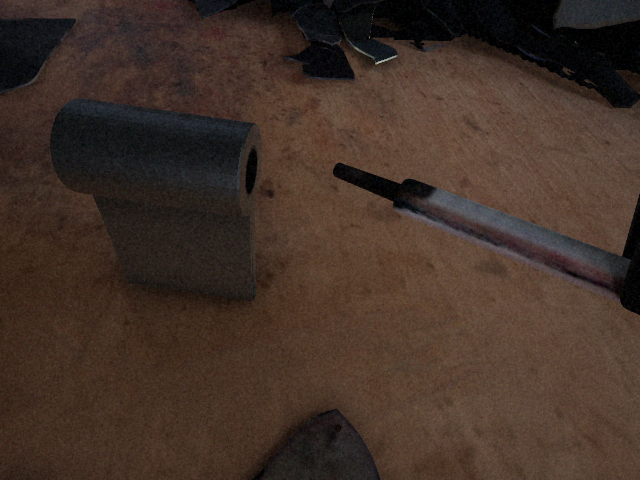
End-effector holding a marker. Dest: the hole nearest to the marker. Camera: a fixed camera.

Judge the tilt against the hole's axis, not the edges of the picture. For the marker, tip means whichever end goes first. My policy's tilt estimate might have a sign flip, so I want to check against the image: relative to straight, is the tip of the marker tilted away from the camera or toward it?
The tip is tilted away from the camera.
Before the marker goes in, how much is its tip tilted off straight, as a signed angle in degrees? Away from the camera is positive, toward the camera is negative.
+20°
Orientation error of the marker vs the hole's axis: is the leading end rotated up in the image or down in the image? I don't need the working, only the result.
up
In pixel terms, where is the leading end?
(335, 168)
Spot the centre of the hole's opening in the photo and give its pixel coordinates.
(251, 171)
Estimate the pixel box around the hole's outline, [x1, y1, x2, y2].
[245, 148, 256, 193]
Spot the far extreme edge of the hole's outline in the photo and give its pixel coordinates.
(256, 171)
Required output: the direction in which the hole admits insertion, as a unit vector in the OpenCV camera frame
[-0.99, -0.15, 0.02]
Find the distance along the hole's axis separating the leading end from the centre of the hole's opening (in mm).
22
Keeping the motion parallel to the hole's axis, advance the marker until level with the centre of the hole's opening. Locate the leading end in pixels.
(253, 157)
